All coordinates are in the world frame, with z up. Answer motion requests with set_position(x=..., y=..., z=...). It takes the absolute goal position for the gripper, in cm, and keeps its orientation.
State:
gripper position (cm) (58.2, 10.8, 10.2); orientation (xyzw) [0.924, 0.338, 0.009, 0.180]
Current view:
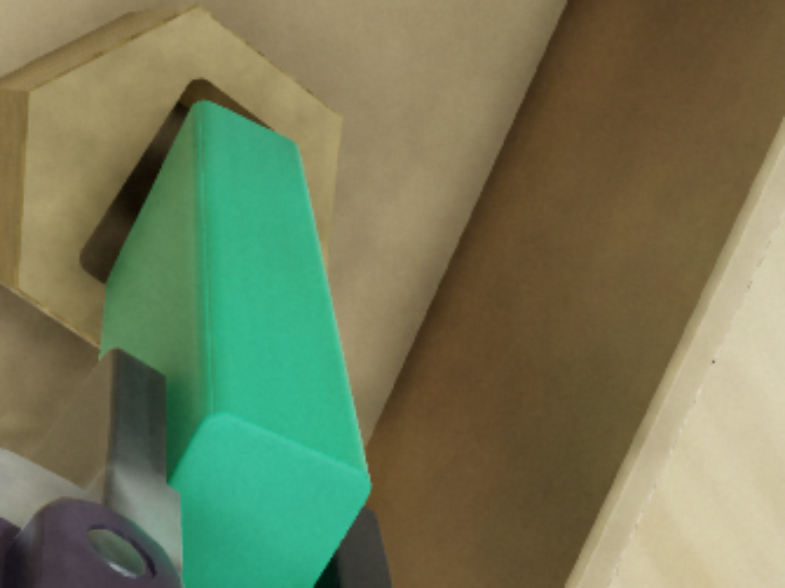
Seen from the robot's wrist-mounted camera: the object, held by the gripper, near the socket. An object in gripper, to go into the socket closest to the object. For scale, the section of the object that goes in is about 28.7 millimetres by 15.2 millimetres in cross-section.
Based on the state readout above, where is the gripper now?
(58.2, 10.8, 10.2)
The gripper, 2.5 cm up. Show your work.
Now at (58.2, 10.8, 10.2)
Move by (0.0, 0.0, 2.5)
x: 58.2 + 0.0 = 58.2
y: 10.8 + 0.0 = 10.8
z: 10.2 + 2.5 = 12.7
Answer: set_position(x=58.2, y=10.8, z=12.7)
